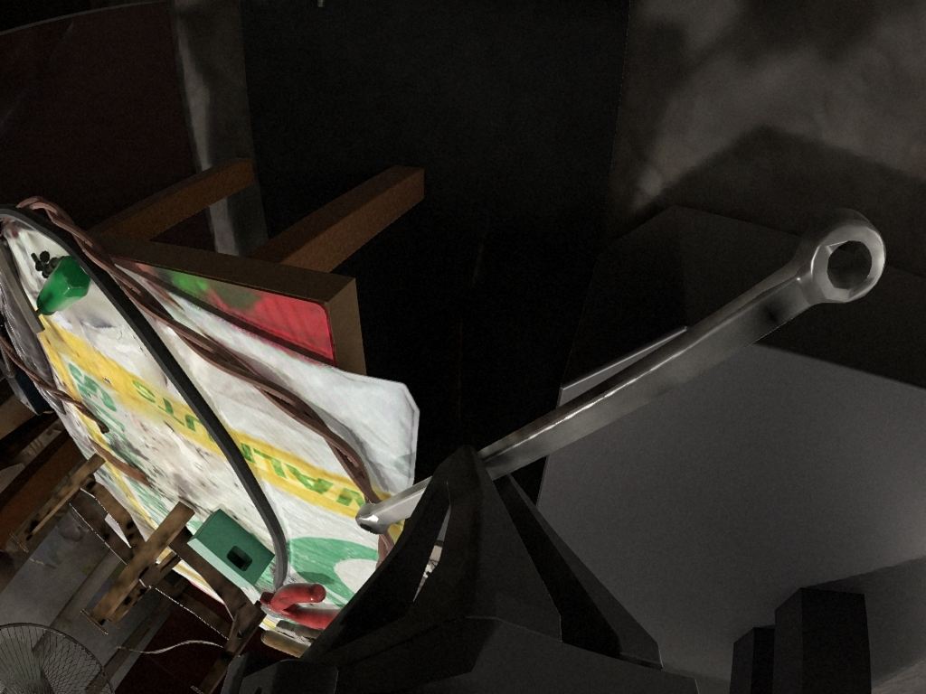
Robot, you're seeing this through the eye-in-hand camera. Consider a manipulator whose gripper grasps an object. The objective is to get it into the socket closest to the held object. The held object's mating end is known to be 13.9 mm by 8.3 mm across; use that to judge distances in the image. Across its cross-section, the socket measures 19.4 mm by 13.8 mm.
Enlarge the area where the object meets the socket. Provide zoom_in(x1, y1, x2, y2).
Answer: zoom_in(170, 364, 500, 694)
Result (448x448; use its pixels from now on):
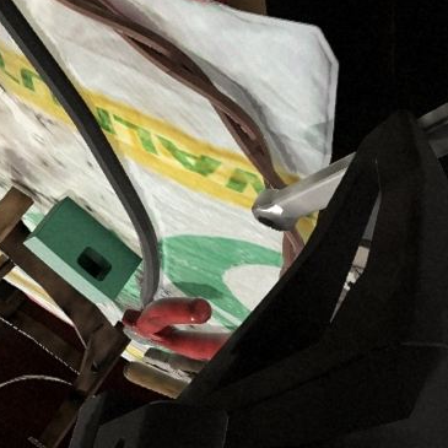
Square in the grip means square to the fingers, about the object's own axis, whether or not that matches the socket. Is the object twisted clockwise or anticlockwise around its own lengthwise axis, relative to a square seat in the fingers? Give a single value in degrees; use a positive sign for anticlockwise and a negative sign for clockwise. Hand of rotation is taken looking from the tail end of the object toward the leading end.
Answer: -5
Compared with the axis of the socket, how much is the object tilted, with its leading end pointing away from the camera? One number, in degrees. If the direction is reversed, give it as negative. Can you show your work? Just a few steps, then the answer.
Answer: Leading end at (265, 215)
50 mm back along its center line: (357, 173)
If it were straight, that would be at (364, 182)
The difference has a component of 2.6 px nearer to the camera
At about 3.06 px/mm, that's 2.6 / 3.06 = 0.8 mm
Its tail end leans asin(0.8 / 50) = 1° that way, so its leading end points further from the camera
Answer: 1
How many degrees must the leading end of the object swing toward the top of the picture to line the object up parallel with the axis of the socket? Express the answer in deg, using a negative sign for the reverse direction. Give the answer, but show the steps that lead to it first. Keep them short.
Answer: Leading end at (265, 215)
50 mm back along its center line: (357, 173)
If it were straight, that would be at (364, 182)
The difference has a component of 10.8 px toward the top of the picture
At about 3.97 px/mm, that's 10.8 / 3.97 = 2.7 mm
Its tail end leans asin(2.7 / 50) = 3° that way, so its leading end points toward the bottom of the picture
Answer: 3
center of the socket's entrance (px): (94, 264)
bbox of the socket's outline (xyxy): [74, 244, 114, 283]
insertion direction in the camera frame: [-0.65, 0.44, 0.63]
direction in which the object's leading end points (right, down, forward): [-0.61, 0.49, 0.62]
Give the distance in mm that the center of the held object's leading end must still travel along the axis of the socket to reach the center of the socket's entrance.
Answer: Can't tell exactly from this far: roughly 174 to 214 mm. A closer look would settle it.
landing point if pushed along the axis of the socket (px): (93, 264)
